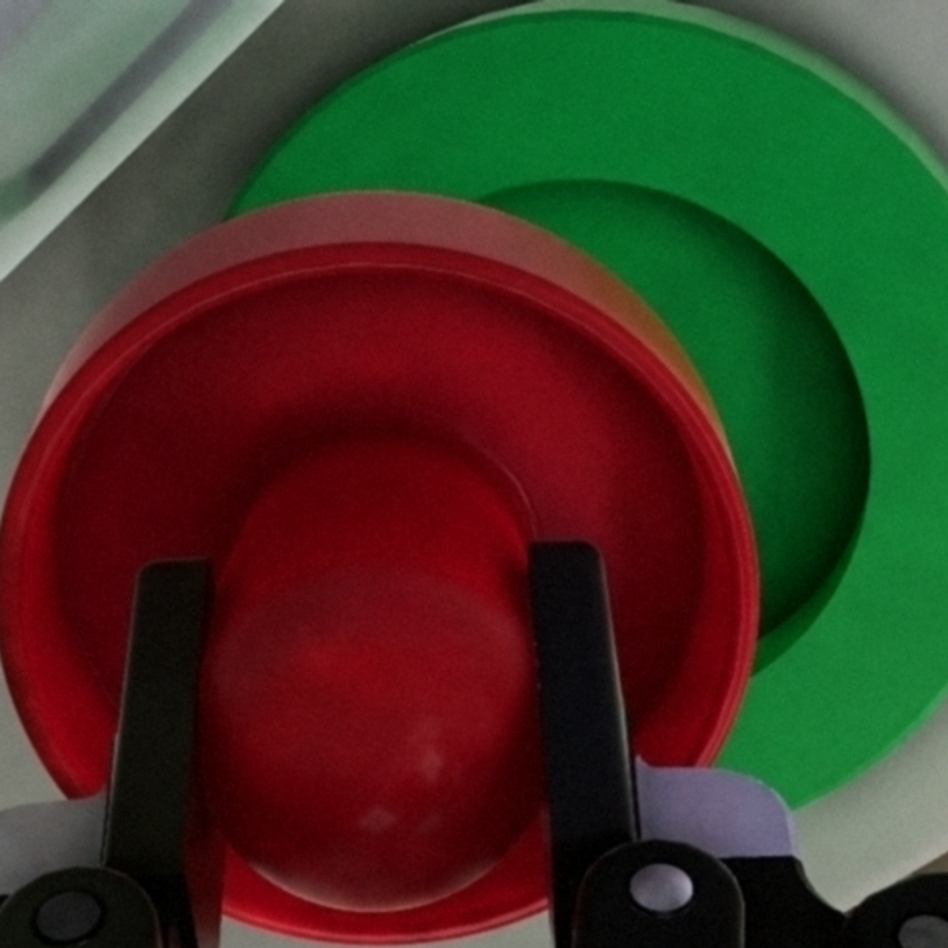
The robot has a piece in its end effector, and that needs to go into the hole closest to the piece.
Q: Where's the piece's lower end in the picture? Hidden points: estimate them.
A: (382,545)
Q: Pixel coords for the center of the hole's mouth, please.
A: (584,462)
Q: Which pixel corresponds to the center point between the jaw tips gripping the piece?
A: (376,625)
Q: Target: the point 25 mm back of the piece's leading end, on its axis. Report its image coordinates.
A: (377,643)
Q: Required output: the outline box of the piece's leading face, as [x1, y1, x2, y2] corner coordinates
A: [24, 189, 736, 852]
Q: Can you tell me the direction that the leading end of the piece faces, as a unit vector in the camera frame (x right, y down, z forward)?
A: [-0.03, -0.41, 0.91]
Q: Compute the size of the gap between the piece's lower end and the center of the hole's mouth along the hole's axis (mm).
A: 68.4
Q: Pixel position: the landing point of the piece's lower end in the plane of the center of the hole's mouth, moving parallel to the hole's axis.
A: (518,371)
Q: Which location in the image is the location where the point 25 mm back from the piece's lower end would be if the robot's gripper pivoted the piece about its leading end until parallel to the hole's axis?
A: (310,637)
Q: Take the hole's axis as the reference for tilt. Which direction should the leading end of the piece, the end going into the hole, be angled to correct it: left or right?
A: right
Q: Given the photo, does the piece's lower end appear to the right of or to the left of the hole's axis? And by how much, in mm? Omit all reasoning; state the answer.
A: 9.3 mm left
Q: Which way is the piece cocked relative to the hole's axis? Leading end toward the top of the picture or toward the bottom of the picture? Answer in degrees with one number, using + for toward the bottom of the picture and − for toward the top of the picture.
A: -1
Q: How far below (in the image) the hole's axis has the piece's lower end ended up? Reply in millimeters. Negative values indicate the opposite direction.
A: -12.4
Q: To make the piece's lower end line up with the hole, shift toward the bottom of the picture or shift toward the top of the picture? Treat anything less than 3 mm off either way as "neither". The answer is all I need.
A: Down
